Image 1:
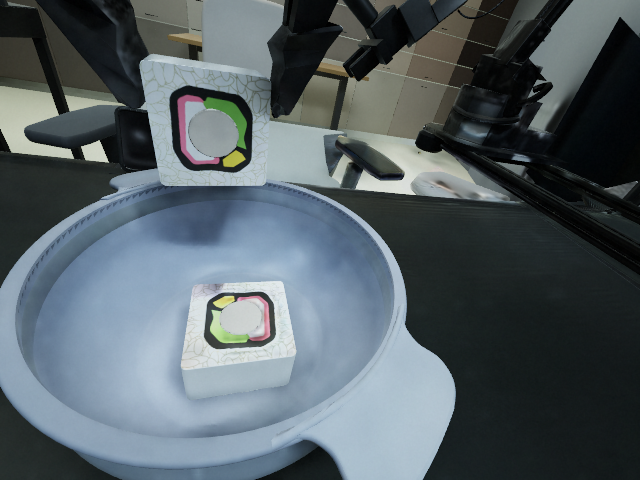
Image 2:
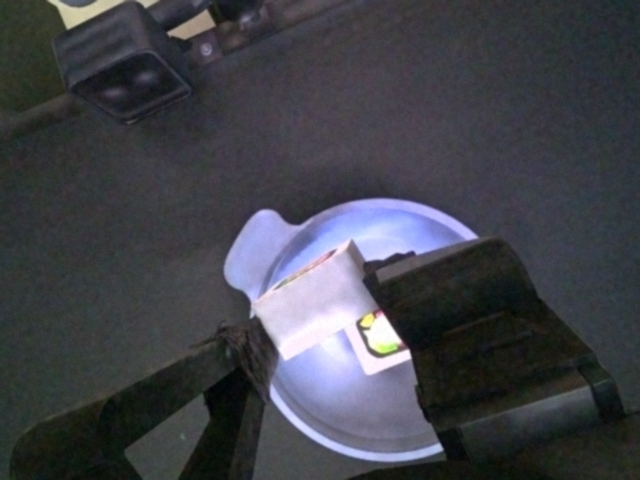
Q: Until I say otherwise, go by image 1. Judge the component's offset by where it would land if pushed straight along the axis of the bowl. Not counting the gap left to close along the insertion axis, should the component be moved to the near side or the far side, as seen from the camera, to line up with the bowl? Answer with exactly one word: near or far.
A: near

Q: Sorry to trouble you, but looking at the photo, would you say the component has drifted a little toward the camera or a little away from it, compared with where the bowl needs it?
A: away

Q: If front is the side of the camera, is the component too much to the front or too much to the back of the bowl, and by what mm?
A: Too much to the back, 33.2 mm.

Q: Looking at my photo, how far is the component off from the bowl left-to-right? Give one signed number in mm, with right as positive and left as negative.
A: -8.6 mm

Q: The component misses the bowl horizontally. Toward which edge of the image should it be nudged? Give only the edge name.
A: right

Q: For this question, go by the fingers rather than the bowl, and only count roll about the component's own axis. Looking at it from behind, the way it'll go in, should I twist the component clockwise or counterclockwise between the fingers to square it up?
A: clockwise

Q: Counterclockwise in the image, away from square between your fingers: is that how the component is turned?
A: Yes
